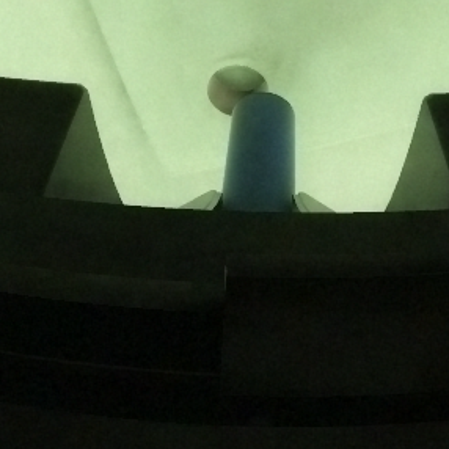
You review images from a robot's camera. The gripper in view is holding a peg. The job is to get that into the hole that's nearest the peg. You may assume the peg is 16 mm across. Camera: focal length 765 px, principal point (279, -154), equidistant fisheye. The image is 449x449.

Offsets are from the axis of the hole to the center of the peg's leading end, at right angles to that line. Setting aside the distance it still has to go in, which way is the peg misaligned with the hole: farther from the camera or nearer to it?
Nearer
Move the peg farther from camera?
Yes
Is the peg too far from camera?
No
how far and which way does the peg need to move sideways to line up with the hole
7.4 mm left
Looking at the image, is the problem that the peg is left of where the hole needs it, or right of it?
It's right of it.
